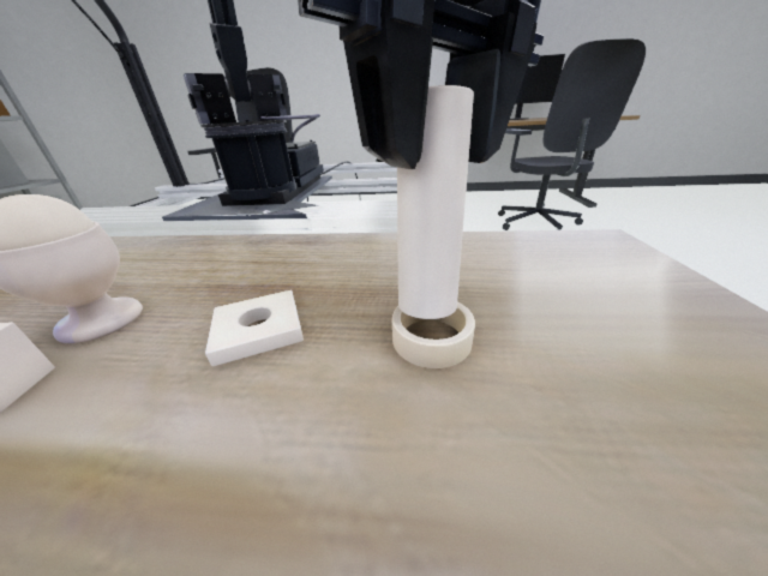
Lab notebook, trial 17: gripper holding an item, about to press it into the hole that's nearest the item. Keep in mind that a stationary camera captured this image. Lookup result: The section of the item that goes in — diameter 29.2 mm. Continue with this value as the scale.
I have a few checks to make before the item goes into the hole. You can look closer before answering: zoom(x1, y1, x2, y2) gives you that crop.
zoom(240, 10, 580, 350)
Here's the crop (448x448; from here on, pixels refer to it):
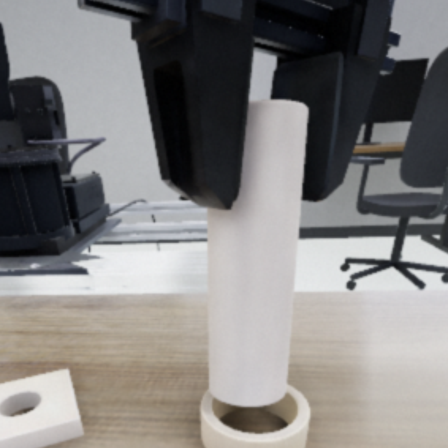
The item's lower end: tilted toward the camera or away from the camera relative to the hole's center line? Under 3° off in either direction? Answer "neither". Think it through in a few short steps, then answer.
If it were straight, the item would be seen about 55° from end-on
It's seen about 64° from end-on
Its rear end leans 64 - 55 = 9° away from the camera, so its lower end points toward the camera
So: Toward
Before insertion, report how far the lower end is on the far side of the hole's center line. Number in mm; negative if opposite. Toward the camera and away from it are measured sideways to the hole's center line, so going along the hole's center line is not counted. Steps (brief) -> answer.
Lower end at [246, 388], hole at [254, 403]
Gap along the axis ≈ 4.3 mm
Pushed straight in, it lands at [246, 397]
Its miss has a component of 5.8 px away from the camera
Scale that way ≈ 1.54 px/mm
Offset = 5.8 / 1.54 = 3.8 mm
So: 3.8
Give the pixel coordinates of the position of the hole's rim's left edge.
[211, 401]
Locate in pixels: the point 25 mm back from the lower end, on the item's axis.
[249, 326]
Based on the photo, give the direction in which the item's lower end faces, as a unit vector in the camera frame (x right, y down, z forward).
[0.03, 0.92, 0.39]
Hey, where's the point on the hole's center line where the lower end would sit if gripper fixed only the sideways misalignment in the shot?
[254, 394]
